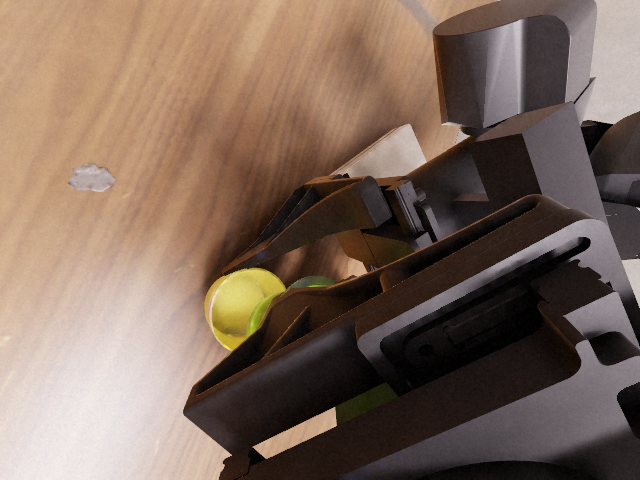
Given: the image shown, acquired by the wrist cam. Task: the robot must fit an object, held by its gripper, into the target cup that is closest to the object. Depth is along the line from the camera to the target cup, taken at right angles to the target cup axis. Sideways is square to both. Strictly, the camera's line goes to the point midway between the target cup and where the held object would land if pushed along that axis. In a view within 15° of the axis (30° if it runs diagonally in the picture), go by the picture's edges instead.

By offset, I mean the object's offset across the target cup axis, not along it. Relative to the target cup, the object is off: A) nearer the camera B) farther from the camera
B

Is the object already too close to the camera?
No

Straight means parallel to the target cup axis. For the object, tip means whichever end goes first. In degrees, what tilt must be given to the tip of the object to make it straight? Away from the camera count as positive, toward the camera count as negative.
+4°

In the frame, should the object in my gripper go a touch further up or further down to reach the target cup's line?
up

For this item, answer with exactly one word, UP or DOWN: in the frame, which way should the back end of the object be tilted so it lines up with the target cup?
DOWN

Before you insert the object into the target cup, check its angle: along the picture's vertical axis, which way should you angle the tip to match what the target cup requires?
Up

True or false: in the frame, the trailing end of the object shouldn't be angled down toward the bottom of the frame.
False
